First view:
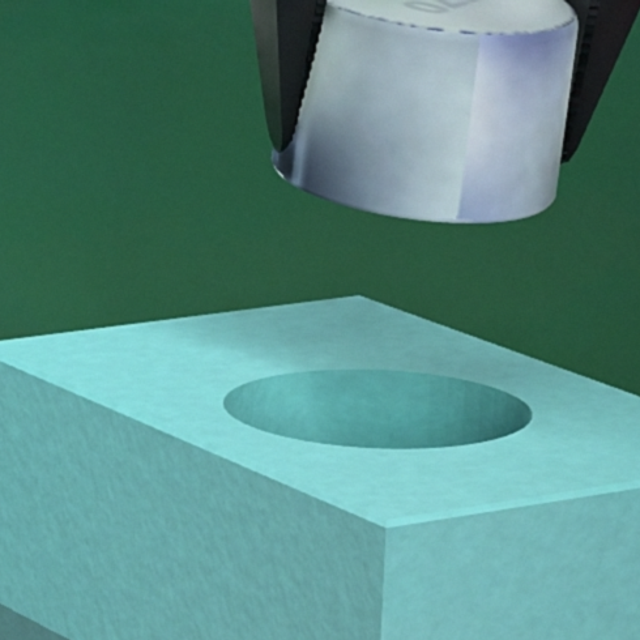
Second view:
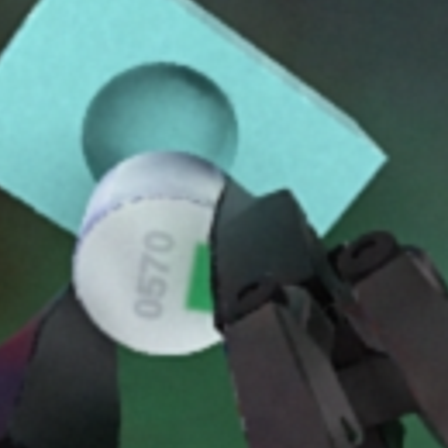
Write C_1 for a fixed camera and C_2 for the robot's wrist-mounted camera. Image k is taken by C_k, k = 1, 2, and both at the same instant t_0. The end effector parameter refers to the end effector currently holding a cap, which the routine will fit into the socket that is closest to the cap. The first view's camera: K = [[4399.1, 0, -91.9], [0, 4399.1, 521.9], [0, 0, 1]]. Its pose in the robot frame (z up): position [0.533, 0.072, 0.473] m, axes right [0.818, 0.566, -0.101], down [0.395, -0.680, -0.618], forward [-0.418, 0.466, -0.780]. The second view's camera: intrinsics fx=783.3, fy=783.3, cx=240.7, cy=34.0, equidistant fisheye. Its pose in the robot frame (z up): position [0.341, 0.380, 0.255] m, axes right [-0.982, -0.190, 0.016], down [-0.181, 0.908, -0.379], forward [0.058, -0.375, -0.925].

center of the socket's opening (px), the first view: [377, 407]
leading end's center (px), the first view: [412, 180]
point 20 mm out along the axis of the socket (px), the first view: [385, 234]
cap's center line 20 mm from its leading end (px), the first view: [438, 8]
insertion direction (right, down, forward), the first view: [-0.01, 0.96, 0.28]
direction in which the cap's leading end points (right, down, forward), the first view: [-0.10, 0.93, 0.36]
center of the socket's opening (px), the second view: [160, 139]
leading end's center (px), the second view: [168, 227]
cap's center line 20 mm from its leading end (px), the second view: [163, 276]
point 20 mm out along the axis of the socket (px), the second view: [166, 174]
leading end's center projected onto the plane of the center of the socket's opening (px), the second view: [160, 178]
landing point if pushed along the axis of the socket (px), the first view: [402, 388]
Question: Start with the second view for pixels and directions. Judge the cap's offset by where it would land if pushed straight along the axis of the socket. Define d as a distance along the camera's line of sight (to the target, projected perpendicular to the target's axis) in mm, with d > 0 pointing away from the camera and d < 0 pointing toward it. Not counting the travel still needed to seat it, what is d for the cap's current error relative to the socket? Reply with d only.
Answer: 9.3
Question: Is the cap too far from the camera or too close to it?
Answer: Too far from the camera, by 9.3 mm.
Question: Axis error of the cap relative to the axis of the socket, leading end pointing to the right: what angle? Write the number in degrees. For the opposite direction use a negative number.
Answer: 6
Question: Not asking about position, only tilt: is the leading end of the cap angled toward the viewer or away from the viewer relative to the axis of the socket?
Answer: away
